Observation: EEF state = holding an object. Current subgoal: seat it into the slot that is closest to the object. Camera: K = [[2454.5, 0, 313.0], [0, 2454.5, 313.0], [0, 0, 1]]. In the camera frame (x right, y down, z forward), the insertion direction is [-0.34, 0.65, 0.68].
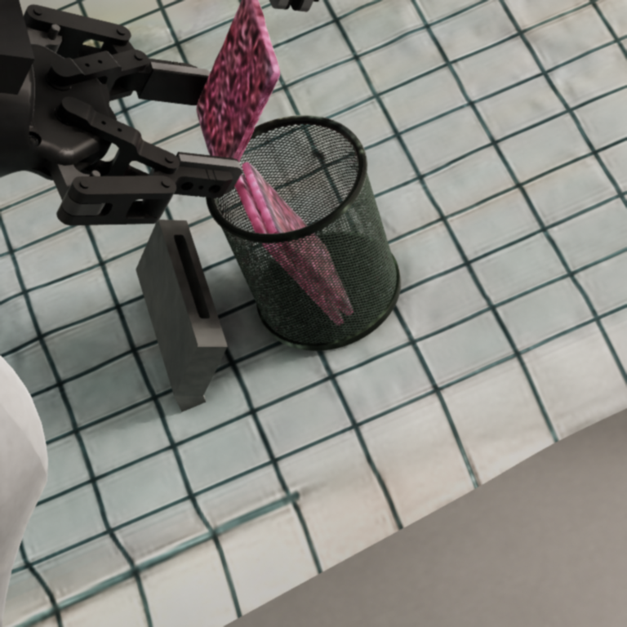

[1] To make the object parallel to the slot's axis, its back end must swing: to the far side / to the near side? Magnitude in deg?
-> Far side, 1°
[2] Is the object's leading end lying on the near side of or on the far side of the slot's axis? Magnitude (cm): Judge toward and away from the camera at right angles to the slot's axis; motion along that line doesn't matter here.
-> Far side, 2.77 cm
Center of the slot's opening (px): x=191, y=276
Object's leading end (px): x=210, y=149
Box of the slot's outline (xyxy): [172, 234, 210, 318]
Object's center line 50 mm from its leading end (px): x=239, y=84
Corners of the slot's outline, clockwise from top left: x=172, y=234, x=183, y=234, x=210, y=318, x=199, y=318
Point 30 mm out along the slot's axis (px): x=208, y=240
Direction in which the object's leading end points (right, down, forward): [-0.33, 0.64, 0.69]
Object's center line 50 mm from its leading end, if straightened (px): x=239, y=83
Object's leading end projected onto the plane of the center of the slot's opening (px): x=174, y=230
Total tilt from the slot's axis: 1°
